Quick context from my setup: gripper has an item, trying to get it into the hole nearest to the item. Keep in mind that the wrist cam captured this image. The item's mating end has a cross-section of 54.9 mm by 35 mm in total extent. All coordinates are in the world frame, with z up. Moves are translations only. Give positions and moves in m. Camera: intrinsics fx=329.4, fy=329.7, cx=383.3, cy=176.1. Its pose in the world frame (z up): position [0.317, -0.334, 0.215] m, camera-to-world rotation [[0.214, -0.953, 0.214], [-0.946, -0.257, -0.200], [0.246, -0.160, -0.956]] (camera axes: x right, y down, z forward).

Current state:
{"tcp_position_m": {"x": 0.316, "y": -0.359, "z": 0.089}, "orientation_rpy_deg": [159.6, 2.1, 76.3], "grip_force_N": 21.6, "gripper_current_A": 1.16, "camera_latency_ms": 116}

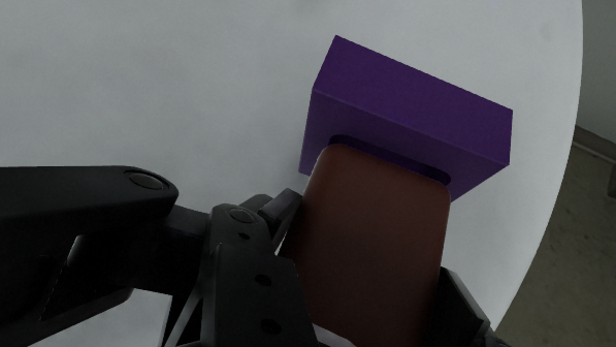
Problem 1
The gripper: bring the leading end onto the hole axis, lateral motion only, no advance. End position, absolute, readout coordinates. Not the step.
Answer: {"x": 0.314, "y": -0.361, "z": 0.081}

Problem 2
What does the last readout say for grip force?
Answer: 21.6 N
